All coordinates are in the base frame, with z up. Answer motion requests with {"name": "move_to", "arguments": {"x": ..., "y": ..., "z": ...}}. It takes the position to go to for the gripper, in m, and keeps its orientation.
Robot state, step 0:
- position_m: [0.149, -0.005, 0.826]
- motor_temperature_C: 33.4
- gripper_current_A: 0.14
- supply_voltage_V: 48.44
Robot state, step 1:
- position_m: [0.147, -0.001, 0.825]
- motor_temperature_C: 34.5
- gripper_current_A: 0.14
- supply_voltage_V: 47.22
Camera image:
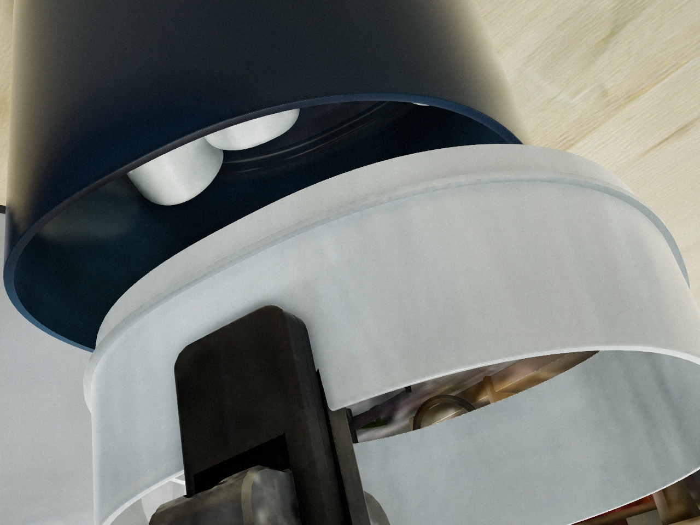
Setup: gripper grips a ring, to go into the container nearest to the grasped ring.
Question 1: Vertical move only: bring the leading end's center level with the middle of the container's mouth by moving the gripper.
{"name": "move_to", "arguments": {"x": 0.147, "y": -0.001, "z": 0.799}}
